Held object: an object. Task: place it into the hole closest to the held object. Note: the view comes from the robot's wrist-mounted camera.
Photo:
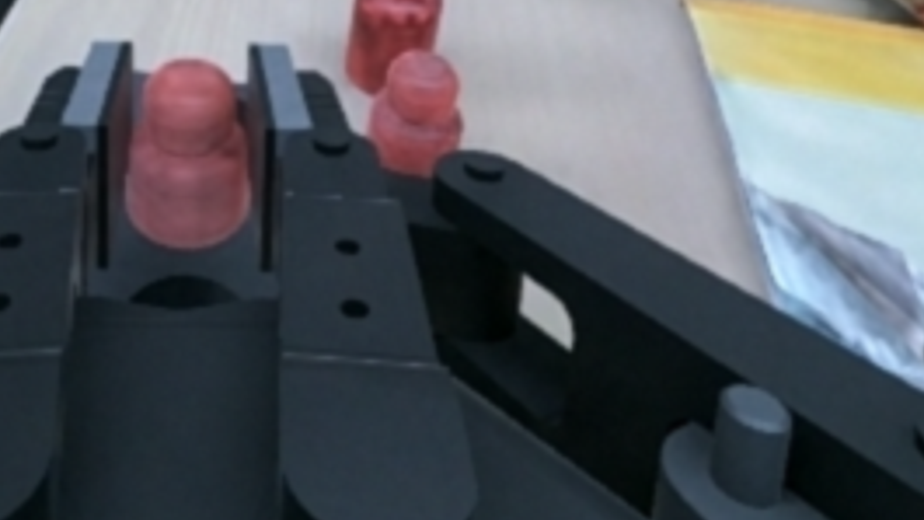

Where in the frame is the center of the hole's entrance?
(184, 340)

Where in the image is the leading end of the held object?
(187, 201)

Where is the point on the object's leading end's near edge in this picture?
(187, 250)

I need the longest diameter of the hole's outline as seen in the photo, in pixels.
148

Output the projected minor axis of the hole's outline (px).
140

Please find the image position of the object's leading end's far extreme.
(188, 158)

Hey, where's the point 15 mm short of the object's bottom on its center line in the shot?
(188, 140)

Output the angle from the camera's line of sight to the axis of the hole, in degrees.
32

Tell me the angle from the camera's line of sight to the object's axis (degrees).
44

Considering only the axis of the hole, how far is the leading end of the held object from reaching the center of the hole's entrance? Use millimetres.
27.0 mm

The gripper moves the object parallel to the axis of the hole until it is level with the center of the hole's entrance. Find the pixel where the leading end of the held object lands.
(186, 290)

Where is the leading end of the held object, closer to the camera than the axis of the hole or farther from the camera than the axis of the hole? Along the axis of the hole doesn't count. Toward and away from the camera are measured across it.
farther

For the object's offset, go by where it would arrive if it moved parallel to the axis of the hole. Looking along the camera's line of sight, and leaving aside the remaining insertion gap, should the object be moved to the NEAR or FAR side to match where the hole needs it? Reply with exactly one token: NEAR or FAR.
NEAR

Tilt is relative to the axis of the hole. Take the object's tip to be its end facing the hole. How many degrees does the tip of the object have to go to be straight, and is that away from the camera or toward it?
5°, away from the camera

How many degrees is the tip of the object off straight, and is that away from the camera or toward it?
5°, toward the camera

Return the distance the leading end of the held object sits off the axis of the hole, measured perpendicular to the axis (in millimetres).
10.7
